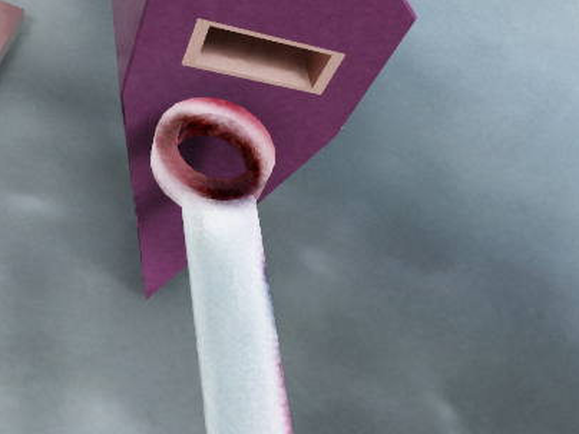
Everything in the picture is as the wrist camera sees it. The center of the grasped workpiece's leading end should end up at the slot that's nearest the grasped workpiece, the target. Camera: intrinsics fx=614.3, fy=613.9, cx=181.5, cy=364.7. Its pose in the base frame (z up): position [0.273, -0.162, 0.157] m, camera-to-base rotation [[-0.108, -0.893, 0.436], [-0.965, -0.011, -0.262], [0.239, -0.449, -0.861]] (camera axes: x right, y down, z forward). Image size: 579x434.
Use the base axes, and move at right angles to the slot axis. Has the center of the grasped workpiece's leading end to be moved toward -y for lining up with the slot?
Yes
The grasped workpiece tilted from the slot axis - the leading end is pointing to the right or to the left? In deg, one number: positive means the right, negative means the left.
2
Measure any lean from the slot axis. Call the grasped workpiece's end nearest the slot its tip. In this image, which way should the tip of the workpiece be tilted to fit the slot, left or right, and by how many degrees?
Left, 2 degrees
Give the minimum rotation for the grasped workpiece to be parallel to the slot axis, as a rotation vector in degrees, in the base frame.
[0, 5, -1]
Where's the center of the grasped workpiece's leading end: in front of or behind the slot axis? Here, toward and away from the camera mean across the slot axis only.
Behind
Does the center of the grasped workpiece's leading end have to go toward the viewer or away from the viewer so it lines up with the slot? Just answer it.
Toward
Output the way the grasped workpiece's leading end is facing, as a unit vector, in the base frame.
[1.00, 0.01, 0.09]
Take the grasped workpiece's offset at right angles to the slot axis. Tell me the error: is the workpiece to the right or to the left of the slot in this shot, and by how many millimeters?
To the left, 13.0 millimeters
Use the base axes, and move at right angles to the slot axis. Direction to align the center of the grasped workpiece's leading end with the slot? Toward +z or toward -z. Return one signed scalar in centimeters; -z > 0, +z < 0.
-1.07
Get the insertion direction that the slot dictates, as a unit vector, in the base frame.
[1.00, 0.00, 0.00]
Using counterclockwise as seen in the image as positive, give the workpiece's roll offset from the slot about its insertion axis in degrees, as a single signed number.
8
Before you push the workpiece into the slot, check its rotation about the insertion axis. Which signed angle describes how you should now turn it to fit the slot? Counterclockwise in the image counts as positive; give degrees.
-8°
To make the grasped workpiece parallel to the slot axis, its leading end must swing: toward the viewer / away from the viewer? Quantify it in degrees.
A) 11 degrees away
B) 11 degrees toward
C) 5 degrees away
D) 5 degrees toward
C
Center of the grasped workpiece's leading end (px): (205, 108)
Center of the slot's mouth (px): (264, 59)
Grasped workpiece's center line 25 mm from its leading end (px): (220, 213)
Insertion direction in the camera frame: [-0.11, -0.89, 0.44]
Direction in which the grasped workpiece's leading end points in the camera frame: [-0.10, -0.93, 0.35]
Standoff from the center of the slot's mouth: 0.26 cm
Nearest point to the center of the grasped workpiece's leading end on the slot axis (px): (266, 68)
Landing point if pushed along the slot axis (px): (204, 99)
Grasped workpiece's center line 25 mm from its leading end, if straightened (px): (222, 205)
